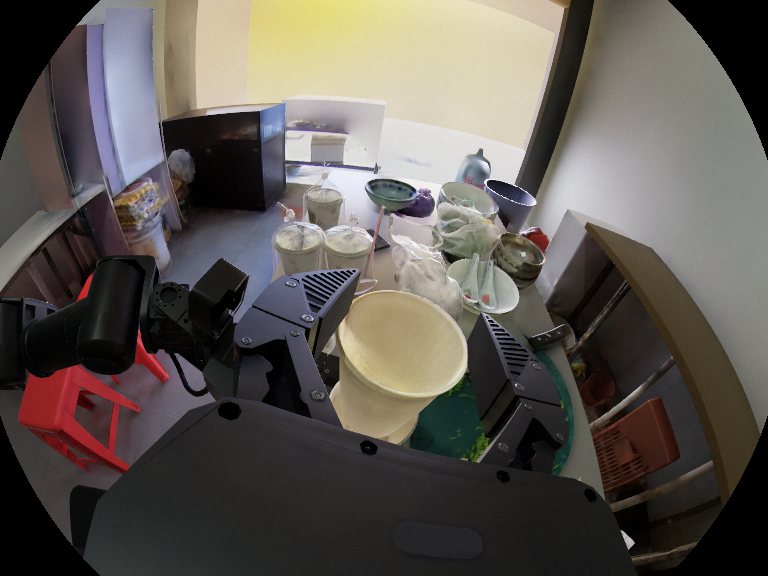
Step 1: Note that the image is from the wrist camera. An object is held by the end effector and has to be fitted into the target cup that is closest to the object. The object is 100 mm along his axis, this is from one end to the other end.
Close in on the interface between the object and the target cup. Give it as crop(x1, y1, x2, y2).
crop(250, 300, 480, 530)
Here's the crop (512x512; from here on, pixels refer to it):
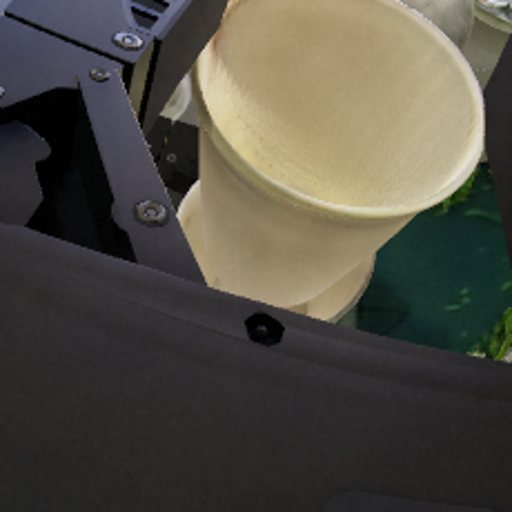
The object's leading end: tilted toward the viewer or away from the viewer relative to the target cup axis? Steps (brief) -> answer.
Leading end at [272, 244]
50 mm back along its center line: [303, 178]
If it were straight, that would be at [289, 187]
The difference has a component of 12.3 px away from the viewer
At about 2.77 px/mm, that's 12.3 / 2.77 = 4.4 mm
Its upper end leans asin(4.4 / 50) = 5° that way, so its leading end points toward the viewer
=> Toward
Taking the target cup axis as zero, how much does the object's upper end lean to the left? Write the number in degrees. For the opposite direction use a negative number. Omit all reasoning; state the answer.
-4
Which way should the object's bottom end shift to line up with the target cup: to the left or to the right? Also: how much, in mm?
Right, 0.3 mm
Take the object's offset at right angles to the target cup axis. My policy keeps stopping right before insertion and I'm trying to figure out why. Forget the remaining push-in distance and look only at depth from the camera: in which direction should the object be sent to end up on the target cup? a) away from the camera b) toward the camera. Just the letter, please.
a
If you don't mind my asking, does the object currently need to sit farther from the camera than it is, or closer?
farther
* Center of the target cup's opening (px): [275, 239]
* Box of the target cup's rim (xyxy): [177, 156, 370, 331]
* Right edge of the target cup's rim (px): [369, 262]
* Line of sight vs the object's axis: 28 degrees
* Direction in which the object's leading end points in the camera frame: [-0.22, 0.76, 0.62]
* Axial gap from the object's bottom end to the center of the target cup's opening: 3.9 mm
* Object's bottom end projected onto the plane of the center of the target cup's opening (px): [271, 248]
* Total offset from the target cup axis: 4.1 mm
